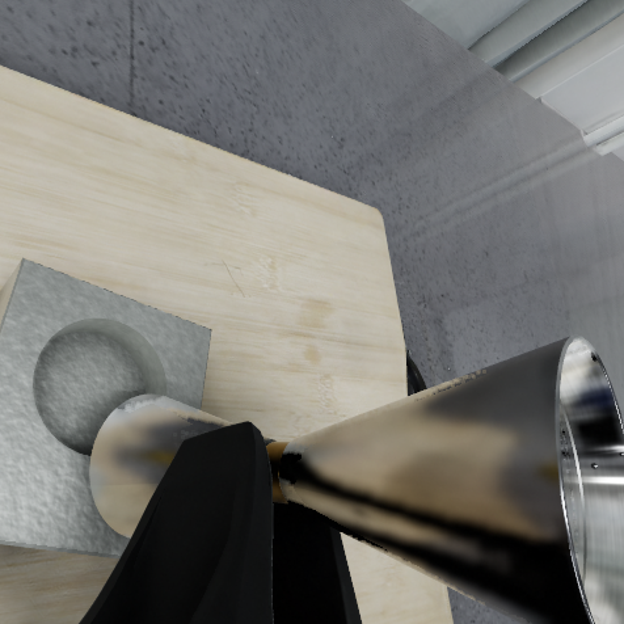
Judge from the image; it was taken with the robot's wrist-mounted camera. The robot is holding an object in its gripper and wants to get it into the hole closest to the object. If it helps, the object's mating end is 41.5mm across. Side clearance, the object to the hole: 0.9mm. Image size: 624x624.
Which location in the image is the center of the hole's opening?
(104, 385)
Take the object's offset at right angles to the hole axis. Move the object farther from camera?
No
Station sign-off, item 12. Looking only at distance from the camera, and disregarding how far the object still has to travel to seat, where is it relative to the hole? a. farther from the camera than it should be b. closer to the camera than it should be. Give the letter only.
a
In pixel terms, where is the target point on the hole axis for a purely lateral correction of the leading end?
(112, 380)
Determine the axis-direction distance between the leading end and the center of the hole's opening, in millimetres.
6 mm
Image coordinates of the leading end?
(151, 464)
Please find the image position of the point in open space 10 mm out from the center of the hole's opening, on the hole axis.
(117, 378)
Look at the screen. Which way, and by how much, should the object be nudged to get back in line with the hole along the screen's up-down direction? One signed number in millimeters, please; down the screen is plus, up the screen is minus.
-27 mm
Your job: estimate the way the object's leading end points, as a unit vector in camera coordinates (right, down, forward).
[-0.70, 0.17, 0.69]
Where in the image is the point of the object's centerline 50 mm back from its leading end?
(280, 471)
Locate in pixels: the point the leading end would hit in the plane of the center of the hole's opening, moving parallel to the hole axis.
(142, 466)
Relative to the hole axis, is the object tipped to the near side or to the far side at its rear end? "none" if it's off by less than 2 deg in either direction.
Far side
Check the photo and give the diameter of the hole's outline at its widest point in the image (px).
141 px
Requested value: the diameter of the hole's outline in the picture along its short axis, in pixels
132 px
